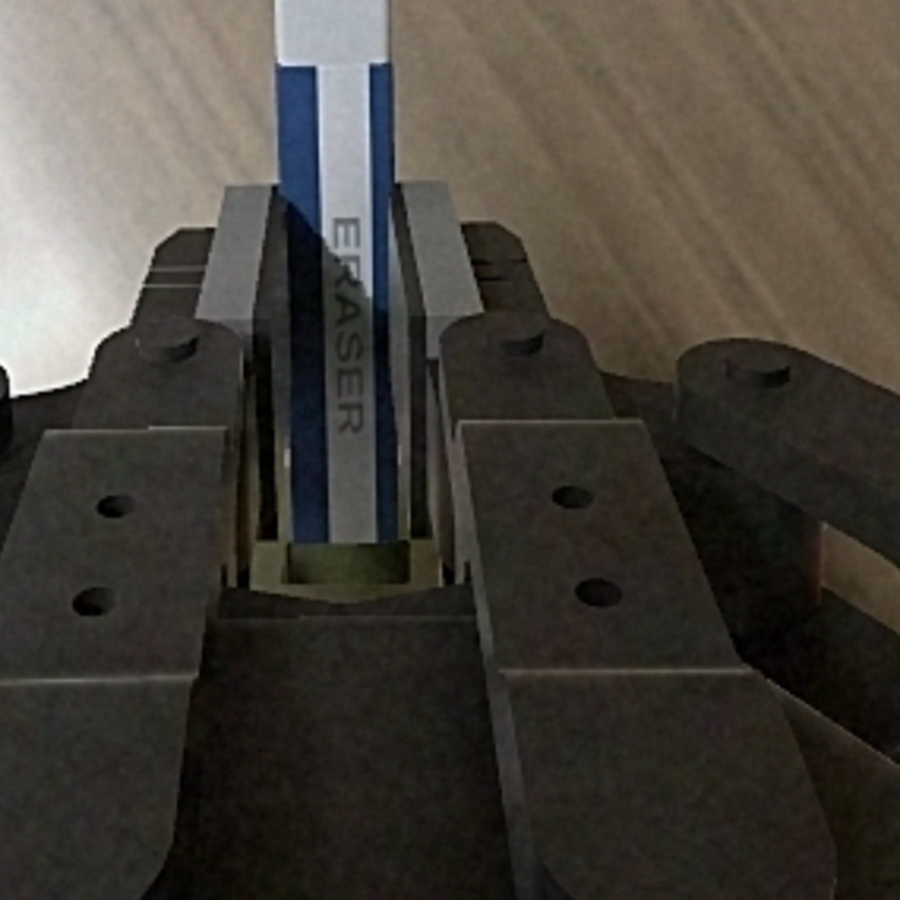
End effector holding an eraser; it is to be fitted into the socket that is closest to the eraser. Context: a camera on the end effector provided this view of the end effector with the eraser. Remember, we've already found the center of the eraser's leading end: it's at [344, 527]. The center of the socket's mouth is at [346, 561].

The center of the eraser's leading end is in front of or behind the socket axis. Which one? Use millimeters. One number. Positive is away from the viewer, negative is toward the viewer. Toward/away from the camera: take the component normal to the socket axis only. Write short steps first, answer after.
Leading end at [344, 527], socket at [346, 561]
Gap along the axis ≈ 7.0 mm
Pushed straight in, it lands at [347, 582]
Its miss has a component of 20.6 px toward the viewer
Scale that way ≈ 4.32 px/mm
Offset = 20.6 / 4.32 = 4.8 mm
Final answer: -4.8

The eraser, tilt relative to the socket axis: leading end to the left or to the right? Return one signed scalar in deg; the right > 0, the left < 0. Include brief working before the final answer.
Leading end at [344, 527]
50 mm back along its center line: [335, 125]
If it were straight, that would be at [326, 111]
The difference has a component of 7.7 px to the right
At about 9.06 px/mm, that's 7.7 / 9.06 = 0.8 mm
Its tail end leans asin(0.8 / 50) = 1° that way, so its leading end points to the left
Final answer: -1

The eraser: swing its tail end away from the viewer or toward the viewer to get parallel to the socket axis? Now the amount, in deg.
7° away
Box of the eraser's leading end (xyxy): [292, 507, 399, 547]
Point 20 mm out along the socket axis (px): [339, 406]
